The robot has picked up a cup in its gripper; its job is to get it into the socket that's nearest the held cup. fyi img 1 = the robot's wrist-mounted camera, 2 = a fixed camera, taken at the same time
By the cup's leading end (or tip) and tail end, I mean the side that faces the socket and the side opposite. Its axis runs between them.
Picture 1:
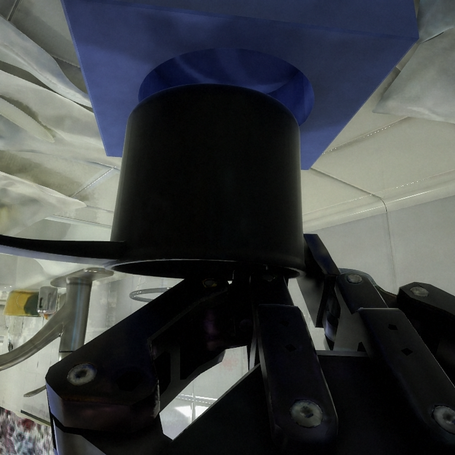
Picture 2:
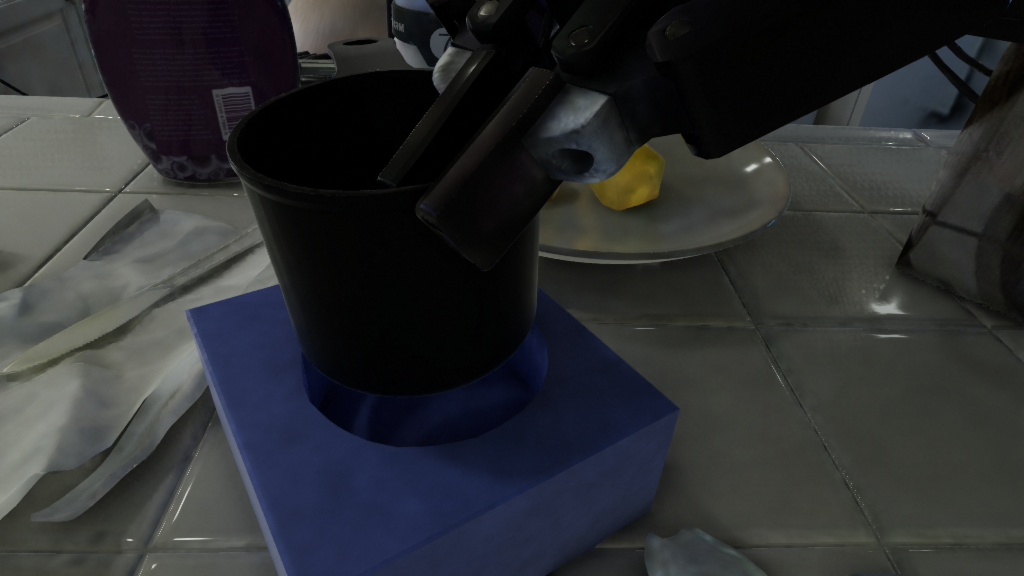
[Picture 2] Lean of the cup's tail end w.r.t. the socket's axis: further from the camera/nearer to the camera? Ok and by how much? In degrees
nearer, 1°
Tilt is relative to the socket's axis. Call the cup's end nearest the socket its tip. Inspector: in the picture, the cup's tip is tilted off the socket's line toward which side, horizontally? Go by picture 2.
Right
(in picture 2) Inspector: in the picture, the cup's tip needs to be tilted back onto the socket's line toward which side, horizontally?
Left
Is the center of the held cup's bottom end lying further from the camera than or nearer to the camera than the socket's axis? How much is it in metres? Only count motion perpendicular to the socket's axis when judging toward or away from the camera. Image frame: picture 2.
further, 0.005 m
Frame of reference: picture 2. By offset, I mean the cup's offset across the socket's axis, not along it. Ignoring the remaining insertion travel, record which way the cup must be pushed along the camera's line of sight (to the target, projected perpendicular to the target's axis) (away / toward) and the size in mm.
Toward, 5 mm
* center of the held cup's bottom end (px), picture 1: (213, 125)
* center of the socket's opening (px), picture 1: (226, 108)
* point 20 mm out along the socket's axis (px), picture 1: (226, 151)
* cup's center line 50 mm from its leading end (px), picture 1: (210, 242)
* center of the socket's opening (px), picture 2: (425, 351)
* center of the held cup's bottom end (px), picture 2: (417, 318)
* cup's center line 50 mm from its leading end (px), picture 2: (398, 165)
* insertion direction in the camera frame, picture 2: [-0.05, 0.82, 0.58]
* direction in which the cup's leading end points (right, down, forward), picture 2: [0.01, 0.80, 0.60]
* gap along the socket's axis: 0.009 m
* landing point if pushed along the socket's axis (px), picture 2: (418, 340)
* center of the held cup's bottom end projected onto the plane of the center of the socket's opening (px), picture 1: (213, 107)
